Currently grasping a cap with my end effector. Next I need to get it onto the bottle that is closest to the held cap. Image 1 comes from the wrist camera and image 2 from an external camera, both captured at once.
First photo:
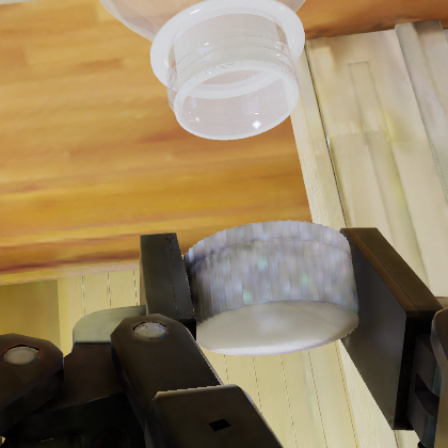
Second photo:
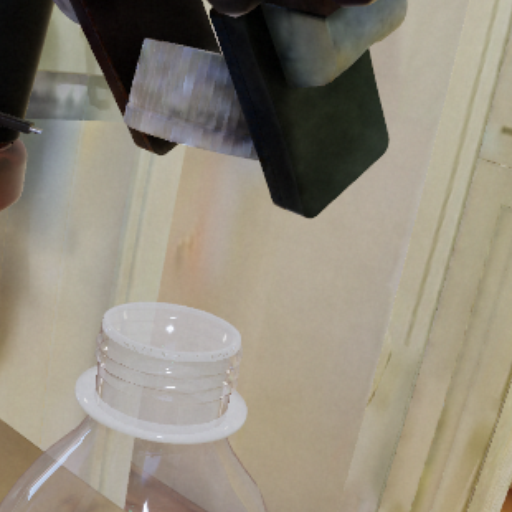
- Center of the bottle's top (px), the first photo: (236, 105)
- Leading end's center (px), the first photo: (264, 255)
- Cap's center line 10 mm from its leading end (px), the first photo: (271, 306)
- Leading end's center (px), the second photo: (210, 140)
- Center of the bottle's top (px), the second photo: (173, 326)
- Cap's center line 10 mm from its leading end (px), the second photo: (225, 83)
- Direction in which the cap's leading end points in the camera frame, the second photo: [-0.26, 0.90, 0.34]
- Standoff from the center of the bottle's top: 33 mm
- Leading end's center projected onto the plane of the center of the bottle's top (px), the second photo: (176, 323)
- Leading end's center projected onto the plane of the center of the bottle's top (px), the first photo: (239, 109)
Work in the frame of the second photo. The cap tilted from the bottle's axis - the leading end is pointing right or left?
Left
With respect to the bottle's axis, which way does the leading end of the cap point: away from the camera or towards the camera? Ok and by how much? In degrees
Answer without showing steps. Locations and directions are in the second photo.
Towards, 1°
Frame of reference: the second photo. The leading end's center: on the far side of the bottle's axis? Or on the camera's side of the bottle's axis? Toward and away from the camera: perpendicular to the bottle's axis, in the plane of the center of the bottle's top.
Far side
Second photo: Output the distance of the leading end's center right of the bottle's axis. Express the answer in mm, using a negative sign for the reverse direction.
+1
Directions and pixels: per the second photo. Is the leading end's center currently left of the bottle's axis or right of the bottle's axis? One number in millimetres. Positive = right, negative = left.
+1
